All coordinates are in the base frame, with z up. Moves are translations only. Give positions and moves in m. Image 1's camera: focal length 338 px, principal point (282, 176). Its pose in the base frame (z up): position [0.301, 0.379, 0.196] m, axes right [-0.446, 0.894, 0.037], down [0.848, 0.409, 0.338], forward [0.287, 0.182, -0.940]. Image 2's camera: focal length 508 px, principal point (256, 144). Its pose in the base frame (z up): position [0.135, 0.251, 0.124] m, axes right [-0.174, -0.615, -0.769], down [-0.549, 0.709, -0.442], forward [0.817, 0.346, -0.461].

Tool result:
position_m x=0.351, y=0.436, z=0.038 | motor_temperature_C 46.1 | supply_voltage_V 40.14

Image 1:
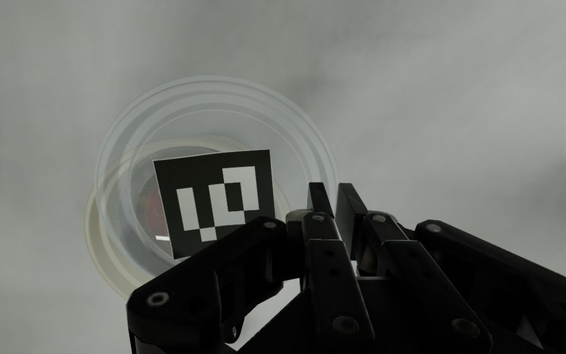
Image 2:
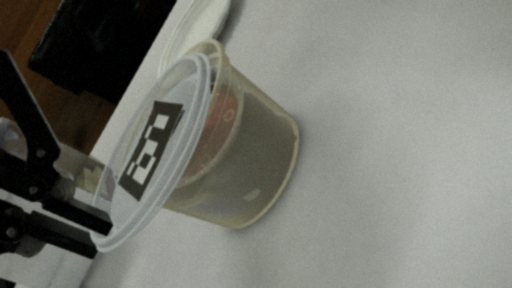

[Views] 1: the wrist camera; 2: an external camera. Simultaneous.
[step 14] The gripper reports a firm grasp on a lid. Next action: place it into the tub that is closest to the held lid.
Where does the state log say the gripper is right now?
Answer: x=0.351, y=0.436, z=0.038
